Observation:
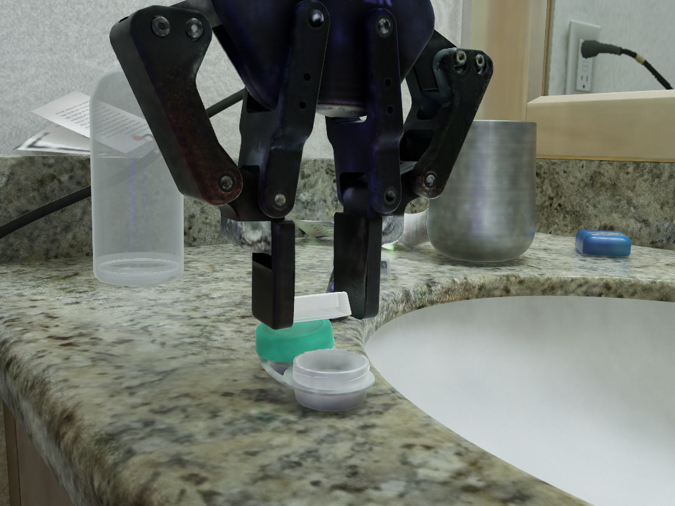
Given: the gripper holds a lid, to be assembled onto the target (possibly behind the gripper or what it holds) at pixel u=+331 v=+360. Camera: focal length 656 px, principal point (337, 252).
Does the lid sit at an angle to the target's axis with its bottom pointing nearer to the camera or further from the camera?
Nearer
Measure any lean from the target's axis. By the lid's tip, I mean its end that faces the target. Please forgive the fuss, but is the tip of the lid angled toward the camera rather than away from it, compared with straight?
Yes
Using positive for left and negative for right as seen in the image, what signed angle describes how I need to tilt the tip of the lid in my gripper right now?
7°
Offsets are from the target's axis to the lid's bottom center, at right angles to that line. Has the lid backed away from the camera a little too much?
Yes
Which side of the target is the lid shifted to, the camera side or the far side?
The far side, 11.8 mm.
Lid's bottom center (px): (309, 319)
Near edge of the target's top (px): (331, 373)
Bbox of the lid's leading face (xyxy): [266, 314, 351, 324]
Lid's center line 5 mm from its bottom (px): (307, 305)
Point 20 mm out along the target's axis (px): (331, 305)
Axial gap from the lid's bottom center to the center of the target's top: 11.7 mm
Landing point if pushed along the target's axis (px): (308, 349)
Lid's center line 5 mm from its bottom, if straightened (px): (309, 306)
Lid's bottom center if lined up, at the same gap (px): (331, 328)
